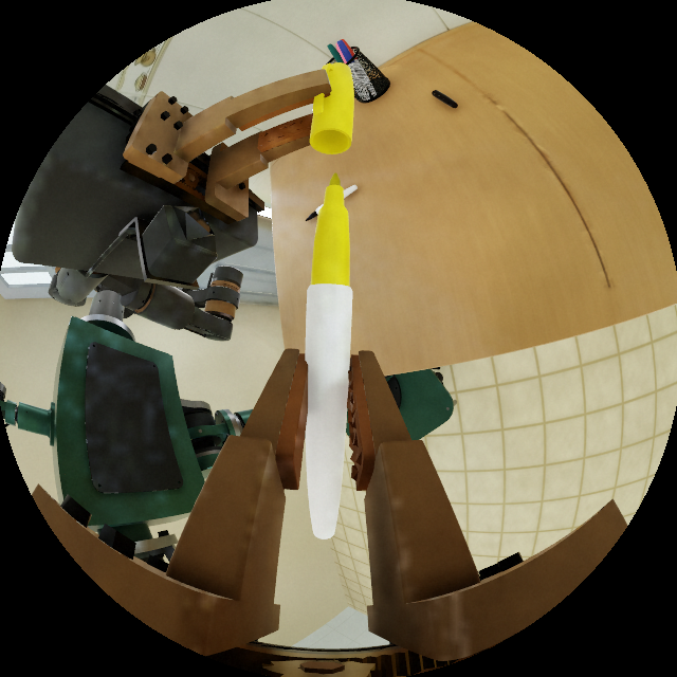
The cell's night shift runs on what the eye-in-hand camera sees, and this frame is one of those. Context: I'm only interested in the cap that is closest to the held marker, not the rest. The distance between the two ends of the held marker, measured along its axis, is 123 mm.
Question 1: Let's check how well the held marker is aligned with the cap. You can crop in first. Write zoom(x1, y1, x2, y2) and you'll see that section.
zoom(260, 120, 410, 270)
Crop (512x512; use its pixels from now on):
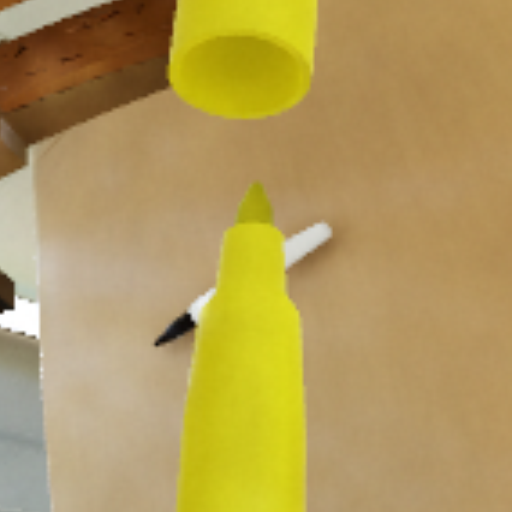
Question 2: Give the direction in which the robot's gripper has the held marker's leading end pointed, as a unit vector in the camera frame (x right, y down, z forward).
[0.04, -1.00, -0.07]
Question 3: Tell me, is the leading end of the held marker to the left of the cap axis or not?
No
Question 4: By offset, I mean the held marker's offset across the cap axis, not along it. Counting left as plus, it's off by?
-2.4 mm
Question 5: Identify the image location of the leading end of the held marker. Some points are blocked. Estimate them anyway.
(256, 184)
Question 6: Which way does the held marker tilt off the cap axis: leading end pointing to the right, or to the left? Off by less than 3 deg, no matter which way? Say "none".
none
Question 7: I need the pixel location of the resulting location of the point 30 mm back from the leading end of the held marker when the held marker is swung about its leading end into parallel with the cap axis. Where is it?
(235, 495)
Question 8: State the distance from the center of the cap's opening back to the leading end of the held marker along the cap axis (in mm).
12.1 mm
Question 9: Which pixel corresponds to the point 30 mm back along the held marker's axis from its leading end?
(241, 497)
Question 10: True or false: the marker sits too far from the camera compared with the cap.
True
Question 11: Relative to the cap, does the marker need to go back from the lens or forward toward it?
Forward toward the lens, 2.3 mm.
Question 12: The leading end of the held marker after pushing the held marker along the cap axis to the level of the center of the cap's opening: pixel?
(263, 93)
